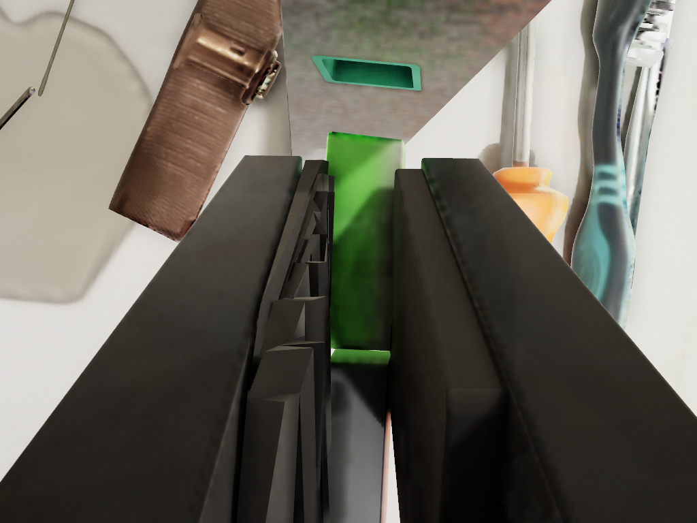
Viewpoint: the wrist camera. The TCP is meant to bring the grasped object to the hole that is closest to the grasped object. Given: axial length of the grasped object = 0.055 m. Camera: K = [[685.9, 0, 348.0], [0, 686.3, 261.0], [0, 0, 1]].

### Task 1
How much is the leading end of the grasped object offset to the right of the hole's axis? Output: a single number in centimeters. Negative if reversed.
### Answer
0.03
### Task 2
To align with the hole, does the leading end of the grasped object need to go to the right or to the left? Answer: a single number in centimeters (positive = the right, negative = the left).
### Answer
-0.03
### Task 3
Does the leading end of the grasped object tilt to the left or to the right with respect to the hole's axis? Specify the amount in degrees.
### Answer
Left, 1.5°
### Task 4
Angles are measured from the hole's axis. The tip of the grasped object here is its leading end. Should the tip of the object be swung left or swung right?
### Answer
It should be swung right.
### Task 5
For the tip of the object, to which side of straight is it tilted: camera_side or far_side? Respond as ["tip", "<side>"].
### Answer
["tip", "far_side"]
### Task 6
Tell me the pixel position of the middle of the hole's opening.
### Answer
(370, 74)
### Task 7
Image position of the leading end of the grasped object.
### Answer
(368, 137)
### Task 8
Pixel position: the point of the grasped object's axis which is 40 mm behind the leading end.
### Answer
(353, 473)
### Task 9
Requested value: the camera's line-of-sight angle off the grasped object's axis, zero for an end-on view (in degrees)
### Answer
75.8°
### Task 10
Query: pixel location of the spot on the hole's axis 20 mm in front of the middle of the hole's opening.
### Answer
(358, 239)
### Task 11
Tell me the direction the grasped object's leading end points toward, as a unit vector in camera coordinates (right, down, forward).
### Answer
[0.05, -1.00, 0.07]
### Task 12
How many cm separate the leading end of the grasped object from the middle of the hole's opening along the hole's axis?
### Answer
0.76 cm
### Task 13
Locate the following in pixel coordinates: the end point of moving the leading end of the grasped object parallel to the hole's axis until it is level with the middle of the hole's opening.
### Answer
(373, 74)
